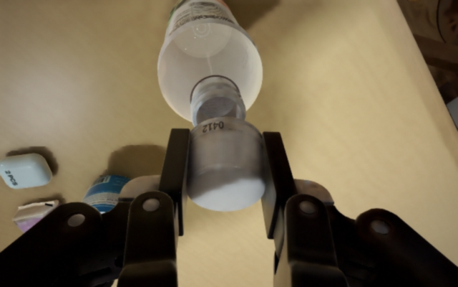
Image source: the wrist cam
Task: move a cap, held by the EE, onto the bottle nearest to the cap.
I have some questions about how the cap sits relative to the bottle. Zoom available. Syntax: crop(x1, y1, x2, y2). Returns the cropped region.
crop(160, 60, 310, 210)
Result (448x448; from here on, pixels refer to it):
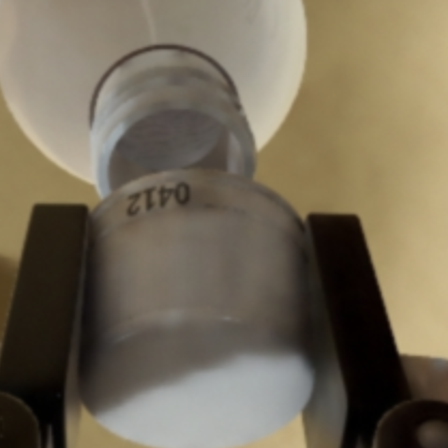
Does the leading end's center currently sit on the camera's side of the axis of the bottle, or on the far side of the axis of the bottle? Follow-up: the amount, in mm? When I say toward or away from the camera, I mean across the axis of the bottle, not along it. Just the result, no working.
2 mm to the far side
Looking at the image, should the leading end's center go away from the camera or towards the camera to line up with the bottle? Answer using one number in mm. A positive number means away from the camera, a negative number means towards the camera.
-2
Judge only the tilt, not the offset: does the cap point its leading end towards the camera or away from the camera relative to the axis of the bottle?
Towards
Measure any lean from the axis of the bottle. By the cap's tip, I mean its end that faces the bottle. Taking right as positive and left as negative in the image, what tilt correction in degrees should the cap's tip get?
-8°
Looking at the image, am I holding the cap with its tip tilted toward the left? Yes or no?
No
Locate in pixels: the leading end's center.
[194, 253]
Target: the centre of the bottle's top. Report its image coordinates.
[176, 172]
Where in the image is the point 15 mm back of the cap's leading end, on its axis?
[194, 338]
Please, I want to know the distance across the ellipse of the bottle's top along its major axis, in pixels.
158
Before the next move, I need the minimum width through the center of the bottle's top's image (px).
139
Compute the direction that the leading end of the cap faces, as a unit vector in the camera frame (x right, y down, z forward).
[-0.02, -0.73, 0.69]
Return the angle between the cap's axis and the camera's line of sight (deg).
47
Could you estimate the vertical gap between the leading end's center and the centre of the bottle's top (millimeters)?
21
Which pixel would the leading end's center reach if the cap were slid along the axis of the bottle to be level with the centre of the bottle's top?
[179, 183]
